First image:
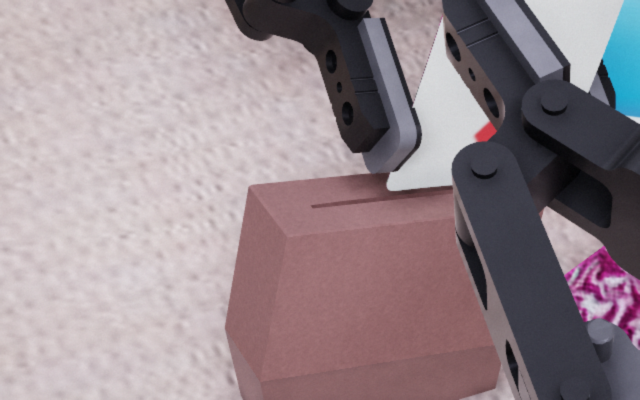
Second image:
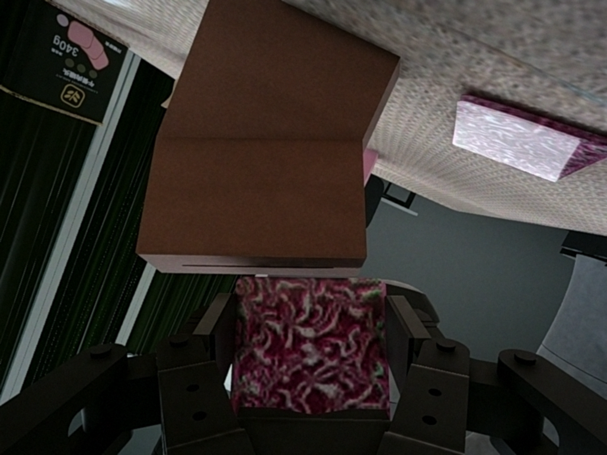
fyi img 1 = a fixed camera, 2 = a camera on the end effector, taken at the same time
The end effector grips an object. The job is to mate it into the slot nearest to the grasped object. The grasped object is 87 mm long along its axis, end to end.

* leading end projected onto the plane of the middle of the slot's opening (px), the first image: (469, 193)
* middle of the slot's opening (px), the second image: (257, 266)

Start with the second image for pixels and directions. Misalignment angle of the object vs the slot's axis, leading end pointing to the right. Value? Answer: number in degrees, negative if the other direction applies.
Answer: -1

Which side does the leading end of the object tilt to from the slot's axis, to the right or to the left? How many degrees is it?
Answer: left, 1 degree
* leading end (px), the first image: (471, 182)
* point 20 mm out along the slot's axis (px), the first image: (418, 134)
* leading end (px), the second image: (310, 277)
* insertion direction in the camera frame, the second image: [0.02, -0.93, 0.36]
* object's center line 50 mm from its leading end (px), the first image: (524, 35)

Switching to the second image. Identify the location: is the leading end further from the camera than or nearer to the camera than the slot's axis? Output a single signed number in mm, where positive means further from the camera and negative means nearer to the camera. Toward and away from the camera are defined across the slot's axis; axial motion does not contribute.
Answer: 0
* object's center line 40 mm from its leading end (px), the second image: (309, 389)
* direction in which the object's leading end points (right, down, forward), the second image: [0.02, -0.97, 0.24]
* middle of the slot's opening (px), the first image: (404, 196)
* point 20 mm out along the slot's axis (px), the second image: (254, 319)

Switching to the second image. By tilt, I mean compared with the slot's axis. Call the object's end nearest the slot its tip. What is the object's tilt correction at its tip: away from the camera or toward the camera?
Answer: The tip needs 7° away from the camera.

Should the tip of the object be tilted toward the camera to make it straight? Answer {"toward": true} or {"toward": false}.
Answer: {"toward": false}
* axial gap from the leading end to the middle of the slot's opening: 3 mm
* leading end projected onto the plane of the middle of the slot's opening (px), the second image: (310, 268)

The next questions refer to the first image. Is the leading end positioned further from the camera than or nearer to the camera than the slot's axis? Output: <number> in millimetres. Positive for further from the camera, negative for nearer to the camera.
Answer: 11
